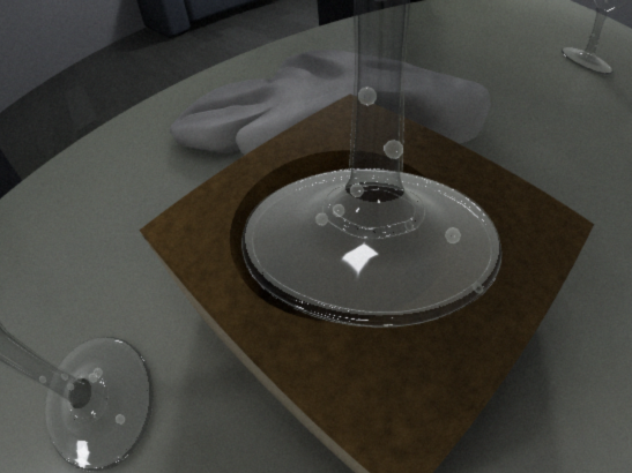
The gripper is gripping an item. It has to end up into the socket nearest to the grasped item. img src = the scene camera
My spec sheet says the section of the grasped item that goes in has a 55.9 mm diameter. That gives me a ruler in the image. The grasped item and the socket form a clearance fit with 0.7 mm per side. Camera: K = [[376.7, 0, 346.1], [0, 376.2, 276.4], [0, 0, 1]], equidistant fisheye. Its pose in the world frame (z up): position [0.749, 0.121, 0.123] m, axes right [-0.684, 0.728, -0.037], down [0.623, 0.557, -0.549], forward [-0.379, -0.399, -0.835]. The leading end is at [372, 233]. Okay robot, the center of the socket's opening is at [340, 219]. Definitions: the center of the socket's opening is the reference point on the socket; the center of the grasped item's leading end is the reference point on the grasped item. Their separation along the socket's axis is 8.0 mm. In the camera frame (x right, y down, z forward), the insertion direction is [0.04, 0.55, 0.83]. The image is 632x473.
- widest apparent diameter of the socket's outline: 224 px
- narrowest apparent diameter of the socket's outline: 170 px
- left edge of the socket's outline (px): [231, 224]
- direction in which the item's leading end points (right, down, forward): [-0.01, 0.76, 0.65]
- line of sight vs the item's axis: 56°
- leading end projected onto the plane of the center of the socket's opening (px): [372, 255]
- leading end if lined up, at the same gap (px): [338, 196]

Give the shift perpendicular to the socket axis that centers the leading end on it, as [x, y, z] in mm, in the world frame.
[-3.2, -13.3, 0.0]

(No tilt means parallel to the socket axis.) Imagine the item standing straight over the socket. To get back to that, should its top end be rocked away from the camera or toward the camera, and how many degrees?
Toward the camera, 16 degrees.

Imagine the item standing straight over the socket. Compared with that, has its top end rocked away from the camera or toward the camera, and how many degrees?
Away from the camera, 16 degrees.

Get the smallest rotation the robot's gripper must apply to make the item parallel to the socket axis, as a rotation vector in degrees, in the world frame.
[-9, 13, 0]

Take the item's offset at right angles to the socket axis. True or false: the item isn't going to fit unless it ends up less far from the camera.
False

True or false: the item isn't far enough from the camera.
True

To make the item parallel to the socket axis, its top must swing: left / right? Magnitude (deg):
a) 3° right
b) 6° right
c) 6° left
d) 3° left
d

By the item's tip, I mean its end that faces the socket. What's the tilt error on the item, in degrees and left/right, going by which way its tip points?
3° left

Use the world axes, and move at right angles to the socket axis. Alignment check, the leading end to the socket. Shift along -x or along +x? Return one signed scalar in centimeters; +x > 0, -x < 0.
-0.32

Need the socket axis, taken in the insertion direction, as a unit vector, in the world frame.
[0.00, 0.00, -1.00]
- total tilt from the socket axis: 16°
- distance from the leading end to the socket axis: 1.37 cm
